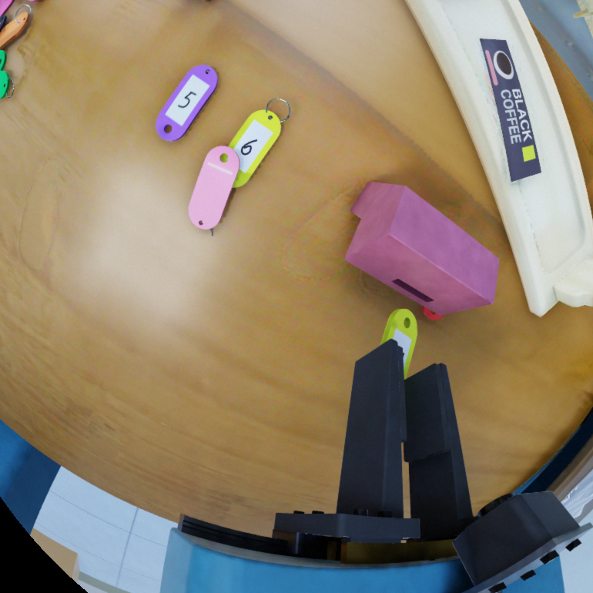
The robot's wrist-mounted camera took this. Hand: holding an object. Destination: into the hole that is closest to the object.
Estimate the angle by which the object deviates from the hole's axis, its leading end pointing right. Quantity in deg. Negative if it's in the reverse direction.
-1
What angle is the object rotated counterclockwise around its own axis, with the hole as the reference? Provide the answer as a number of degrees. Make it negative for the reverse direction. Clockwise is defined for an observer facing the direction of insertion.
-17
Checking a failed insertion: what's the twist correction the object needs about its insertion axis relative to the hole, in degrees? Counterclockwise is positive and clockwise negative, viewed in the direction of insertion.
17°
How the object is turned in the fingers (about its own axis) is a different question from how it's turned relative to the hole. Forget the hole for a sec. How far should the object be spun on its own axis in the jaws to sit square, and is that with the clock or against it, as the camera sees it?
15 degrees against the clock
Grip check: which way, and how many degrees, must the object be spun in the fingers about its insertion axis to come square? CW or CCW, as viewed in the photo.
CCW 15°
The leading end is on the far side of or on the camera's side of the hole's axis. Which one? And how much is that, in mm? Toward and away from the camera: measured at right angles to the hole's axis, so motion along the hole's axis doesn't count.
far side, 2.9 mm
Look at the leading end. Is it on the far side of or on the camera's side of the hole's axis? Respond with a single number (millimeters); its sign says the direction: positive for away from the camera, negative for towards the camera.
2.9
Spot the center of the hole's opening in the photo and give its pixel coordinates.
x=413, y=291
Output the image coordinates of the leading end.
x=408, y=311
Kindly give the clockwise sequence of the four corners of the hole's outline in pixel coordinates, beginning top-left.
x=390, y=281, x=398, y=278, x=434, y=300, x=426, y=302
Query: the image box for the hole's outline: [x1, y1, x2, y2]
[390, 278, 434, 302]
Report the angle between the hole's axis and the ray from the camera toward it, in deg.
65°
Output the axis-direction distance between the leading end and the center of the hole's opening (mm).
9.9 mm
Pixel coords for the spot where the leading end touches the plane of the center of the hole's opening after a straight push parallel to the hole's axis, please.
x=412, y=293
